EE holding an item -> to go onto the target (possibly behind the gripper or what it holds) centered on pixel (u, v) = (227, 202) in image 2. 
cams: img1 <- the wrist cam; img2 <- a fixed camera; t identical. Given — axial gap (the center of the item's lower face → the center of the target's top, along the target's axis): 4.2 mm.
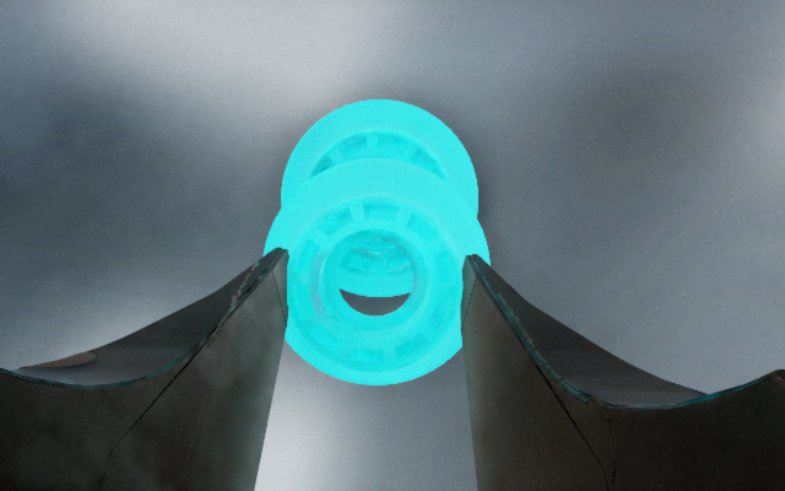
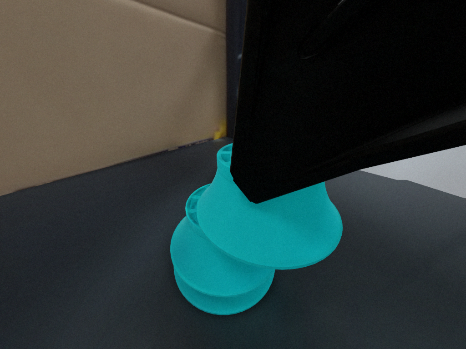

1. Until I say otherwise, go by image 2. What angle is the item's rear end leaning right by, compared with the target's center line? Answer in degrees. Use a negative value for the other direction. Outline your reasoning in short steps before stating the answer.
Leading end at (263, 203)
10 mm back along its center line: (265, 185)
If it were straight, that would be at (266, 186)
The difference has a component of 1.1 px left
At about 2.27 px/mm, that's 1.1 / 2.27 = 0.5 mm
Its rear end leans asin(0.5 / 10) = 3° that way, so its leading end points right
So: -3
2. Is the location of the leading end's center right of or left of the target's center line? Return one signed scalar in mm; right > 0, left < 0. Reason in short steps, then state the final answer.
Leading end at (263, 203), target at (227, 202)
Gap along the axis ≈ 4.2 mm
Pushed straight on, it lands at (262, 210)
Its miss has a component of 36.1 px right
Scale that way ≈ 1.99 px/mm
Offset = 36.1 / 1.99 = 18.1 mm
So: 18.1
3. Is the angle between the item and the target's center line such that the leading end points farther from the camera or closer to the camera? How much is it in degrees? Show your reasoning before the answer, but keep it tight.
If it were straight, the item would be seen about 52° from end-on
It's seen about 53° from end-on
Its rear end leans 53 - 52 = 1° farther from the camera, so its leading end points closer to the camera
So: Closer, 1°
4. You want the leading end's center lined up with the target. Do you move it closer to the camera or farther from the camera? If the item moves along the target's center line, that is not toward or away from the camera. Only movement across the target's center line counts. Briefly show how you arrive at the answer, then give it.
Leading end at (263, 203), target at (227, 202)
Gap along the axis ≈ 4.2 mm
Pushed straight on, it lands at (262, 210)
Its miss has a component of 4.3 px closer to the camera
Scale that way ≈ 1.29 px/mm
Offset = 4.3 / 1.29 = 3.3 mm
So: Farther
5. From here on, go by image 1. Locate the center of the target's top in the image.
(377, 205)
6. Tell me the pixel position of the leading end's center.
(376, 272)
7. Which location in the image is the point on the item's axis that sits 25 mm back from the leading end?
(374, 285)
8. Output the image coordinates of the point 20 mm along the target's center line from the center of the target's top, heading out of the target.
(375, 209)
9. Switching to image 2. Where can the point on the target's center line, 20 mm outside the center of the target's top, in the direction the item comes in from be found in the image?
(228, 167)
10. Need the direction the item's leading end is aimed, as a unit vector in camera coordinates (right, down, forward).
[0.01, 0.89, 0.46]
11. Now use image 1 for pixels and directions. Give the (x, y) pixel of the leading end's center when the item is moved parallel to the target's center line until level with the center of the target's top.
(376, 270)
